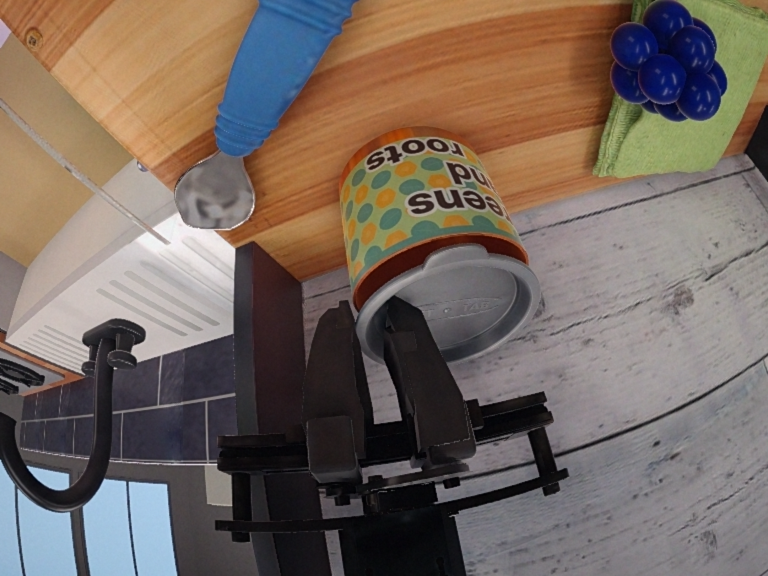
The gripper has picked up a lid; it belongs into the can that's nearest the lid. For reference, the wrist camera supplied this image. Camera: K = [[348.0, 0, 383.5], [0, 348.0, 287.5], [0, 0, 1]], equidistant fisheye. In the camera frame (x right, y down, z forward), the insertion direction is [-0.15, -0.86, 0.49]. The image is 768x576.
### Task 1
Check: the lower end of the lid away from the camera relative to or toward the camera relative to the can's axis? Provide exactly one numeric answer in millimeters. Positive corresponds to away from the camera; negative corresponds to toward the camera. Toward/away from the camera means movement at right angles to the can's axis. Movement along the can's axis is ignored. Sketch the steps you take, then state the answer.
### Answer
Leading end at (446, 309), can at (443, 290)
Gap along the axis ≈ 5.7 mm
Pushed straight in, it lands at (443, 295)
Its miss has a component of 4.7 px away from the camera
Scale that way ≈ 1.26 px/mm
Offset = 4.7 / 1.26 = 3.7 mm
So: 3.7
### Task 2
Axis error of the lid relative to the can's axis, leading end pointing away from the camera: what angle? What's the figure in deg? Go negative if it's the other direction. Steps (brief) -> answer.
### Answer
If it were straight, the lid would be seen about 66° from end-on
It's seen about 57° from end-on
Its tail end leans 66 - 57 = 9° toward the camera, so its leading end points away from the camera
So: 9
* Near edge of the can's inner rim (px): (429, 241)
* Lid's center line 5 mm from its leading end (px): (450, 321)
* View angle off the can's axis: 63 degrees
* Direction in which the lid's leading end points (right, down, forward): [-0.14, -0.76, 0.63]
